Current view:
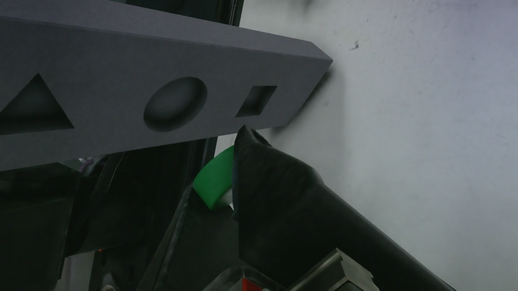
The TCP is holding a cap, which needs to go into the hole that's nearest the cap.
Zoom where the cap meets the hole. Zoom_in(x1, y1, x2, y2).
zoom_in(60, 0, 280, 220)
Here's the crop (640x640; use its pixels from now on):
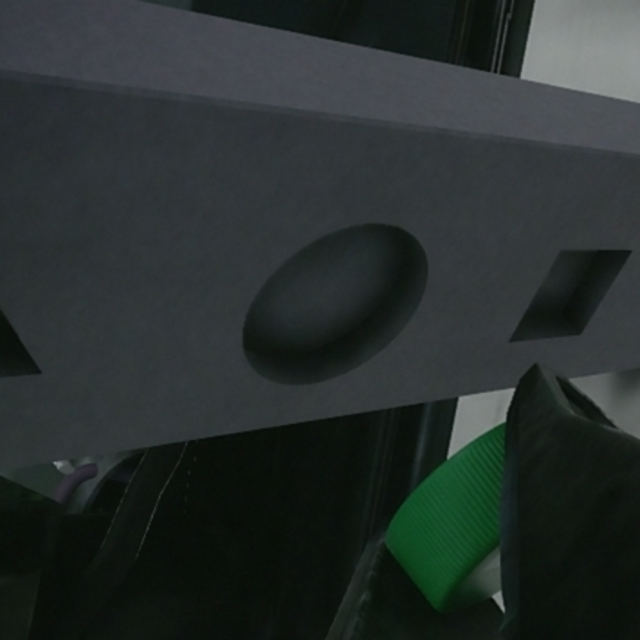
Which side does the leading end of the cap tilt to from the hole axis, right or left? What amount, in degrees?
0°
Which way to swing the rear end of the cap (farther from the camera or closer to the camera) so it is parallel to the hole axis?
closer
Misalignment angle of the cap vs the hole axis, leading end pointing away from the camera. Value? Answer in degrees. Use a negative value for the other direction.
-7
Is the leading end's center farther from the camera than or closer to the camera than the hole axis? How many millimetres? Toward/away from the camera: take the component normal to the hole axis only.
closer, 4.5 mm
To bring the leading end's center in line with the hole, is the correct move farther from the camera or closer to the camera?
farther
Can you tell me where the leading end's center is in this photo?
[472, 481]
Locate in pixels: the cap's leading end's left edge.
[389, 548]
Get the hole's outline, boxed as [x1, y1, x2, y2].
[242, 223, 428, 384]
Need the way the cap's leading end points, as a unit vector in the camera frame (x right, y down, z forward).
[-0.63, -0.73, 0.27]
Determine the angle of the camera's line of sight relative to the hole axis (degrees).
53°
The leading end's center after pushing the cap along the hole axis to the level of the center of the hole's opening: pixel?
[325, 297]
